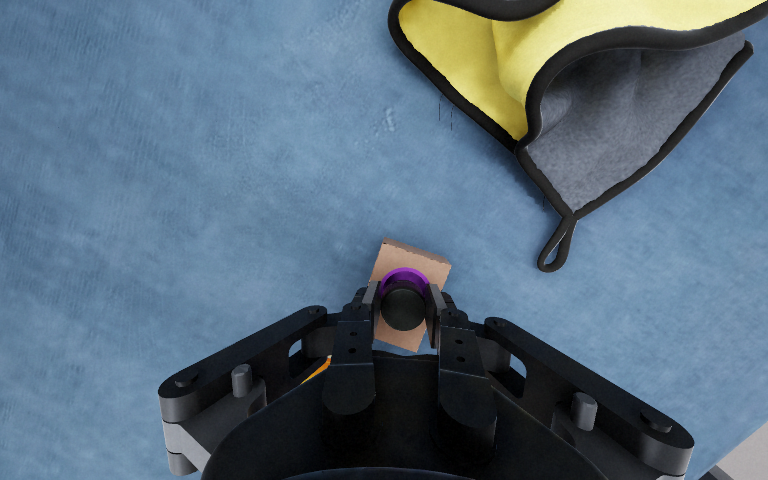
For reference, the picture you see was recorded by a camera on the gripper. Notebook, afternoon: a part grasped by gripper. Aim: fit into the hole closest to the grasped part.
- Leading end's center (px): (402, 300)
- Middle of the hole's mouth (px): (404, 292)
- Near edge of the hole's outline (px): (403, 271)
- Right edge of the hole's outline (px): (427, 291)
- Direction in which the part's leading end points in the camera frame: [0.05, -0.11, 0.99]
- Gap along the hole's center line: 1.9 mm
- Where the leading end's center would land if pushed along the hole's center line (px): (402, 298)
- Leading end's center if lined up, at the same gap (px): (405, 294)
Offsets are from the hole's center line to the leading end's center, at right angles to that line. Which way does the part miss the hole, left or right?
left
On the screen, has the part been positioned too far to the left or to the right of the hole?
It has been positioned too far to the left.
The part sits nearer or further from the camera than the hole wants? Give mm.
Further, 4.3 mm.
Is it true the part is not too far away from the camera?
No
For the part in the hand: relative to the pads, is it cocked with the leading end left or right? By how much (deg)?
1 degree left
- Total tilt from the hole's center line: 4 degrees
